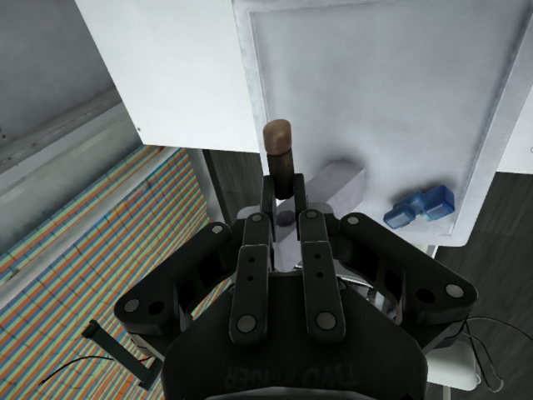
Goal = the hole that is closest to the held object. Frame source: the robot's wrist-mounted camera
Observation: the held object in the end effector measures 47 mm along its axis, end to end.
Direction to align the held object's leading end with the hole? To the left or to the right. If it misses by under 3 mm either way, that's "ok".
ok
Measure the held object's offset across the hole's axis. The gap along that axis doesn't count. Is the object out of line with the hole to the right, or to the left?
right
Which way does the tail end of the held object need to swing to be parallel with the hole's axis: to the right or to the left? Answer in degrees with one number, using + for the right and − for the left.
-1
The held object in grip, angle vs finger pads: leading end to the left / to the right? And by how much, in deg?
Right, 3 deg
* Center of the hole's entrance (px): [285, 218]
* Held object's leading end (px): [284, 194]
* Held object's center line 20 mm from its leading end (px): [280, 167]
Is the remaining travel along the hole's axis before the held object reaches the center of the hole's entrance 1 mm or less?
No
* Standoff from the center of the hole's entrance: 22.0 mm
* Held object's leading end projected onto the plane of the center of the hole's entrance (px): [289, 219]
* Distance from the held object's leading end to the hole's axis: 2.8 mm
